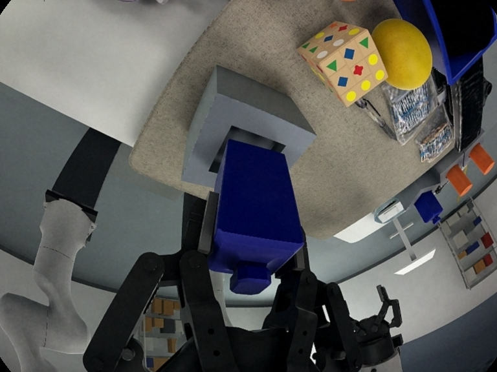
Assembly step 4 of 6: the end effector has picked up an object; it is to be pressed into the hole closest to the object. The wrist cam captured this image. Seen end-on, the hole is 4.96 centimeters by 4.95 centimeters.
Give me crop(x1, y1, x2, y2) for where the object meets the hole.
crop(130, 30, 410, 310)
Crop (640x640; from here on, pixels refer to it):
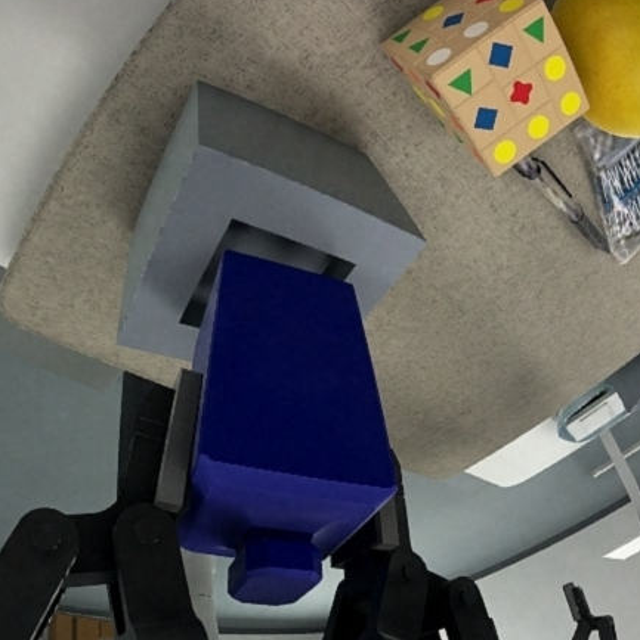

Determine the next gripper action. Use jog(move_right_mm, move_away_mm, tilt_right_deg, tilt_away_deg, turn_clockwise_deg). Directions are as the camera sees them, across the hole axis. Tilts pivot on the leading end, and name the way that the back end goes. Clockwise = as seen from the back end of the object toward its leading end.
jog(-0.1, -0.4, 7, 6, 9)

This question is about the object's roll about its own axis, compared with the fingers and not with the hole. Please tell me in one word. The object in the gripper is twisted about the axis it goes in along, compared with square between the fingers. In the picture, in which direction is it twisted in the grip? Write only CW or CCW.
CCW

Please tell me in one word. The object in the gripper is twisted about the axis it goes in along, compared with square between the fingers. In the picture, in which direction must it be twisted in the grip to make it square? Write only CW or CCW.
CW

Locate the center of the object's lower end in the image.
(270, 316)

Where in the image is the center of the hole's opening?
(265, 293)

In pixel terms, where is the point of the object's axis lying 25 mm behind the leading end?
(270, 366)

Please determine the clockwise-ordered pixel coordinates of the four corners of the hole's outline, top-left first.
(231, 217), (357, 263), (291, 351), (177, 323)

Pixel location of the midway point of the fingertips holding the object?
(273, 430)

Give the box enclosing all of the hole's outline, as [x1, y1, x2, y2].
[177, 217, 357, 351]

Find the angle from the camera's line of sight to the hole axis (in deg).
42

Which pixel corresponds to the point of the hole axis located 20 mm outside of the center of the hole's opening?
(273, 332)

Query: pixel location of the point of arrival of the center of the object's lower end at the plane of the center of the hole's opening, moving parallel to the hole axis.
(265, 294)

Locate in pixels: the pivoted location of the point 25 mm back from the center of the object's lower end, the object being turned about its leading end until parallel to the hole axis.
(281, 371)
